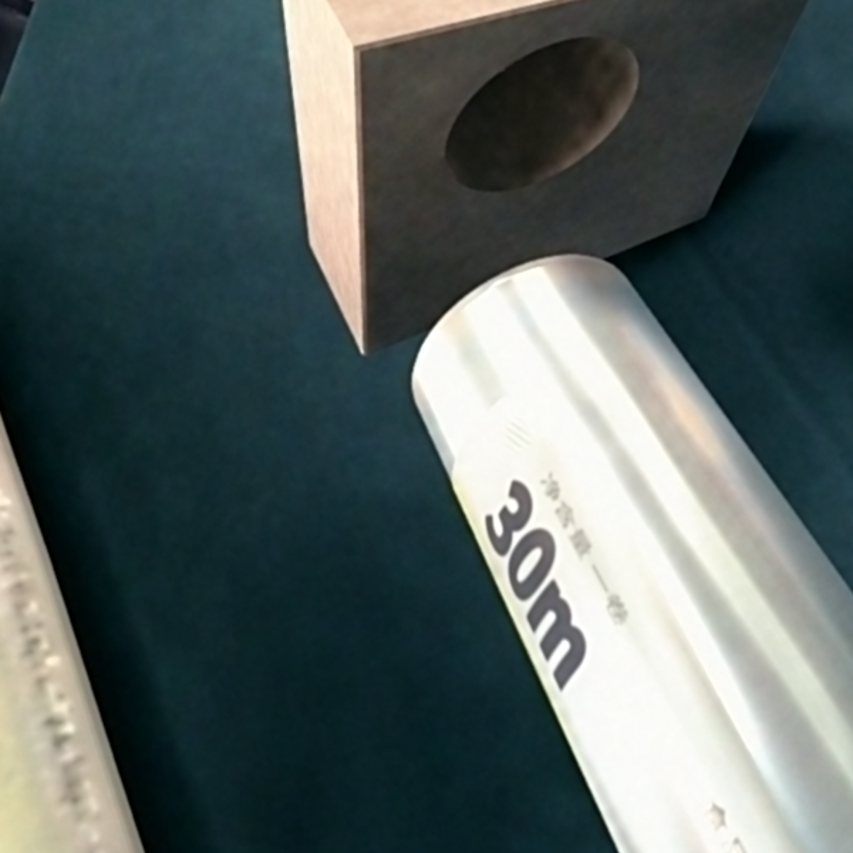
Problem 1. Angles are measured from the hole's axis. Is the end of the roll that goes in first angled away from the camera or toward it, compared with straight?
away
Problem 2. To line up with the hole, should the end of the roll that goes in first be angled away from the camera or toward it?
toward
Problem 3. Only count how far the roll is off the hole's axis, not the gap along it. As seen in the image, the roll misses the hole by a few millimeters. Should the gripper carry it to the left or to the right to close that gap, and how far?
To the right, 22.6 mm
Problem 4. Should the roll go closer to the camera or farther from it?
Closer
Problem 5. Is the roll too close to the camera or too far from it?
Too far
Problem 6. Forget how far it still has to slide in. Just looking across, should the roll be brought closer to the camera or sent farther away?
closer
